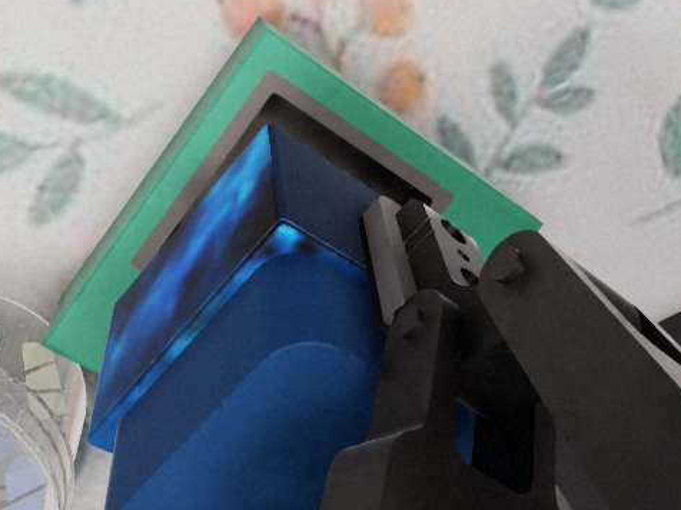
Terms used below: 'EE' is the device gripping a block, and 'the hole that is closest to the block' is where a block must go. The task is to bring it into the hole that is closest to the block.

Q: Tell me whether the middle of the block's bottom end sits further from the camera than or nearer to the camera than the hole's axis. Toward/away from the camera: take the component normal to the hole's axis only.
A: Nearer

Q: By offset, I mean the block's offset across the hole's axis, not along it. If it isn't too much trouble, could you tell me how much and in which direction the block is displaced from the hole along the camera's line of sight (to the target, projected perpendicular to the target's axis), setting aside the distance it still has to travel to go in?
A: 8.2 mm toward the camera

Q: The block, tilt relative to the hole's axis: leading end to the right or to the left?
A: Right

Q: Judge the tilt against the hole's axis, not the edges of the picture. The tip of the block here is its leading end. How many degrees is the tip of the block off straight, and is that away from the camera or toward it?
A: 11.0°, toward the camera

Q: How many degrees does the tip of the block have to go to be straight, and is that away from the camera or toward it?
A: 11.0°, away from the camera

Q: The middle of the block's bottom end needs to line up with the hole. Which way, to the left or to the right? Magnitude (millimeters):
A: Right, 5.2 mm

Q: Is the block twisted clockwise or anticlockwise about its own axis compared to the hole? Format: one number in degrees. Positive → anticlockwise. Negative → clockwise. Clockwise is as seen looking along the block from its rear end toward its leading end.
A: -1.3

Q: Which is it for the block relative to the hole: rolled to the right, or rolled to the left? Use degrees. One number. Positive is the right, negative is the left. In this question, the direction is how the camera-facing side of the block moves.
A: 1.3

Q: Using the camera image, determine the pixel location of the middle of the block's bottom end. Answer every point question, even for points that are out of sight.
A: (291, 278)

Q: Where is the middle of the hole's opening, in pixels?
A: (297, 229)

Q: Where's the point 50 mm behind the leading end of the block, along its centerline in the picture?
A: (316, 452)

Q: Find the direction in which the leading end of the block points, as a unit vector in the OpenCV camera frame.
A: [-0.14, -0.45, 0.88]

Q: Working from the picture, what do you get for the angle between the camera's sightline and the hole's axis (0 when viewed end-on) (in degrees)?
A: 24.6 deg

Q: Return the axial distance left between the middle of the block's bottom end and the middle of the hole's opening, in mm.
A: 44.8 mm

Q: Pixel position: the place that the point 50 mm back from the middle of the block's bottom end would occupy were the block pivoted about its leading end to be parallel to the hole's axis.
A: (324, 408)

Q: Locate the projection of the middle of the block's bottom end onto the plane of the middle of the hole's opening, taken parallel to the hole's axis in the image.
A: (274, 210)
